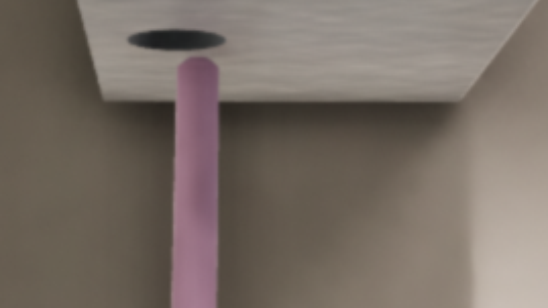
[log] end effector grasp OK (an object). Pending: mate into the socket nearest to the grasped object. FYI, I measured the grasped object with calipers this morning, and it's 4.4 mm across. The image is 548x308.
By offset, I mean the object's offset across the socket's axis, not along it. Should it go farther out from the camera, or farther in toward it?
Farther in toward the camera, 4 mm.
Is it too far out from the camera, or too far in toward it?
Too far out from the camera, 4 mm.
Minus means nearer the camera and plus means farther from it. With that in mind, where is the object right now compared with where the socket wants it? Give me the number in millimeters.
+4 mm
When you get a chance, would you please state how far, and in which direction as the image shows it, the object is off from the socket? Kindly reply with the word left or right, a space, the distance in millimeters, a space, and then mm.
right 2 mm
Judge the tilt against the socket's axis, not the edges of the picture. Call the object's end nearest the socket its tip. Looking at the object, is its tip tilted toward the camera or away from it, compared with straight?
away
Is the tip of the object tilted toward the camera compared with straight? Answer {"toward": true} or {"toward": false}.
{"toward": false}
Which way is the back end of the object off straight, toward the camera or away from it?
Toward the camera, by 10.2°.
